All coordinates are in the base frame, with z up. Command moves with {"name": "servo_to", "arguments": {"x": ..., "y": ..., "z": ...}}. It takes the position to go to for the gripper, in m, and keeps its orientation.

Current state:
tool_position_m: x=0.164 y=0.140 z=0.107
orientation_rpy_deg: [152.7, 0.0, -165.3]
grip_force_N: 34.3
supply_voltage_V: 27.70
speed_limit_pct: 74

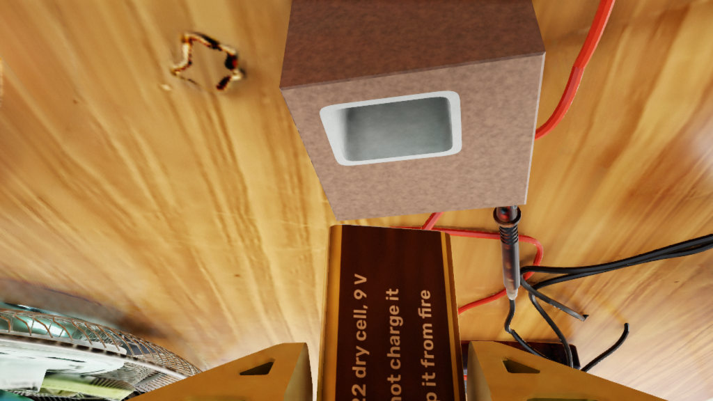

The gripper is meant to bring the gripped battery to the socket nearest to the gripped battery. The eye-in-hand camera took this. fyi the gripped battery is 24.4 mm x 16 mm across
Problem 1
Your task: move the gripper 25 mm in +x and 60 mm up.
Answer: {"name": "servo_to", "arguments": {"x": 0.189, "y": 0.140, "z": 0.167}}
